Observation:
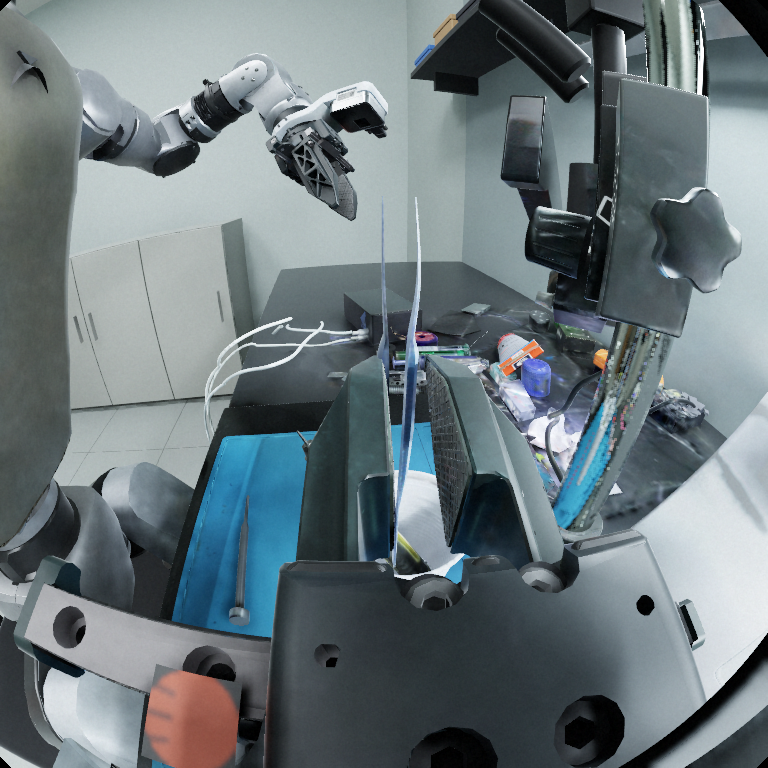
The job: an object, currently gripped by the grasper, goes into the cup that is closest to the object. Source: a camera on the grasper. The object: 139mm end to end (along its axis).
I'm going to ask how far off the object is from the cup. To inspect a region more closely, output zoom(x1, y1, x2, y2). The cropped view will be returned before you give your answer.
zoom(220, 418, 570, 768)
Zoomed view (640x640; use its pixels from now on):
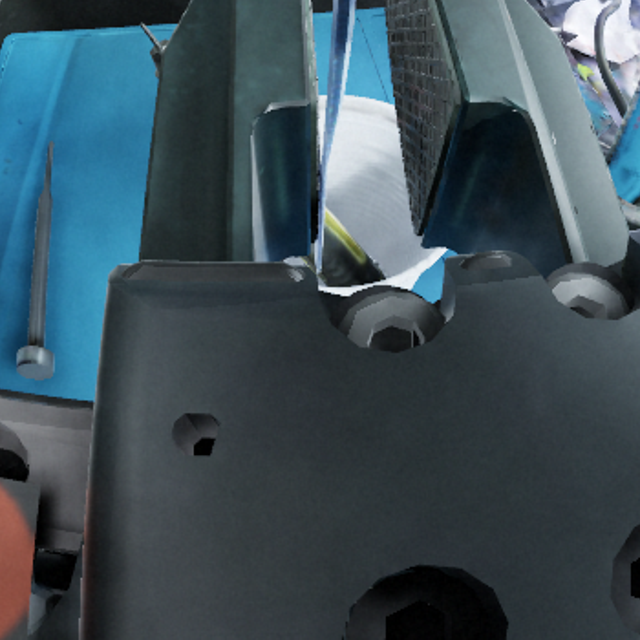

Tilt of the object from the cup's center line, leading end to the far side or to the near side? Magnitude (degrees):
near side, 1°

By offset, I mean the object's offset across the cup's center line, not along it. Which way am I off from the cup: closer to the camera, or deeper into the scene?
Closer to the camera.

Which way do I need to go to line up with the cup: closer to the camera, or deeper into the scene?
Deeper into the scene.
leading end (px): (318, 260)
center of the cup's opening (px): (336, 181)
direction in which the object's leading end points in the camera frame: [0.00, 0.88, 0.48]
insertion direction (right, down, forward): [0.01, 0.87, 0.49]
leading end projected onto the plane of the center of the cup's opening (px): (318, 264)
